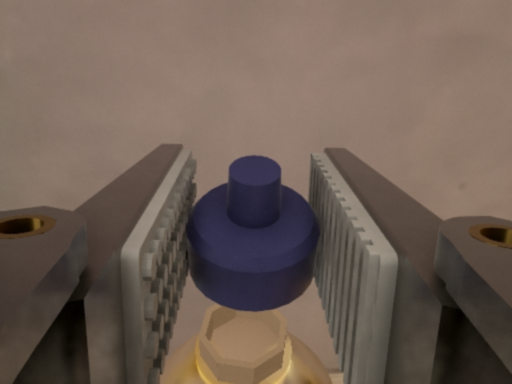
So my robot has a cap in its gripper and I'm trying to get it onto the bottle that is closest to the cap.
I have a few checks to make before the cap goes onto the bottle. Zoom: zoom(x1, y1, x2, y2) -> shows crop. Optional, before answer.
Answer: zoom(90, 74, 400, 384)
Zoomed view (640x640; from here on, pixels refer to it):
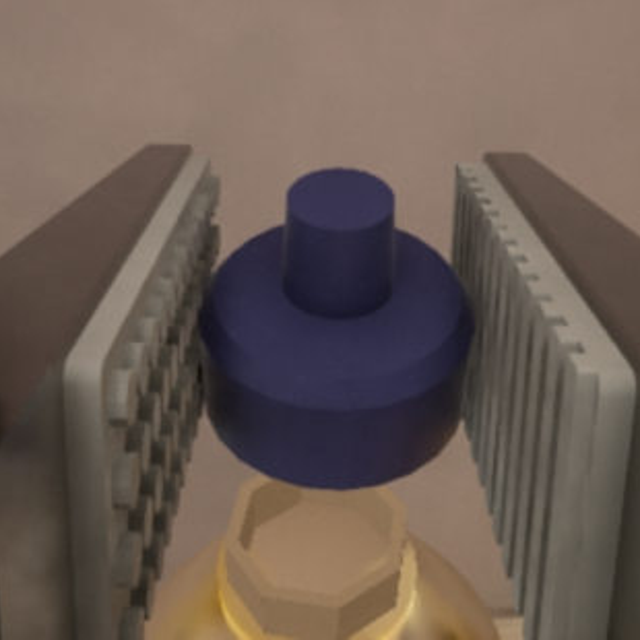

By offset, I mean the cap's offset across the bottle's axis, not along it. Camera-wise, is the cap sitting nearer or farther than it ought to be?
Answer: farther

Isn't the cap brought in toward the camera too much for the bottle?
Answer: No

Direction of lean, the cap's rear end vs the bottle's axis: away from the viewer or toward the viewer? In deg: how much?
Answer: 0°

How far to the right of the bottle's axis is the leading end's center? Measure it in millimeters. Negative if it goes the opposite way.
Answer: 1.6

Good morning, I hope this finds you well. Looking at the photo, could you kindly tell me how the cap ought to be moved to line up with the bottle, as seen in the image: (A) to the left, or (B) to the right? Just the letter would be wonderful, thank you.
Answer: A

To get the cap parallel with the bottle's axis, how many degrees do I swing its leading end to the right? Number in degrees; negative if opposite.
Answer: 1

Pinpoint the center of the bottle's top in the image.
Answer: (318, 525)

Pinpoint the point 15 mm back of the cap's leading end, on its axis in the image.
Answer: (338, 264)

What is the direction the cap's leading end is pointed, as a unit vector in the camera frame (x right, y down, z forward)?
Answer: [-0.03, 0.79, 0.61]

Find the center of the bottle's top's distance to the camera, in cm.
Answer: 11.2 cm

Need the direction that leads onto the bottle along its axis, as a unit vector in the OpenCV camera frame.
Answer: [-0.02, 0.79, 0.62]

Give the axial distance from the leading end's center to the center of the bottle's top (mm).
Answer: 19.5 mm

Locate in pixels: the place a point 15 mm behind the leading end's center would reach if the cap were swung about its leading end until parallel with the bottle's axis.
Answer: (336, 264)

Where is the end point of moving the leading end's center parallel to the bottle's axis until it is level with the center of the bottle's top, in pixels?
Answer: (332, 512)

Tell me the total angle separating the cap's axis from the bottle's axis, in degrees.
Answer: 1°

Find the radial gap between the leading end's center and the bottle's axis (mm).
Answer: 2.3 mm
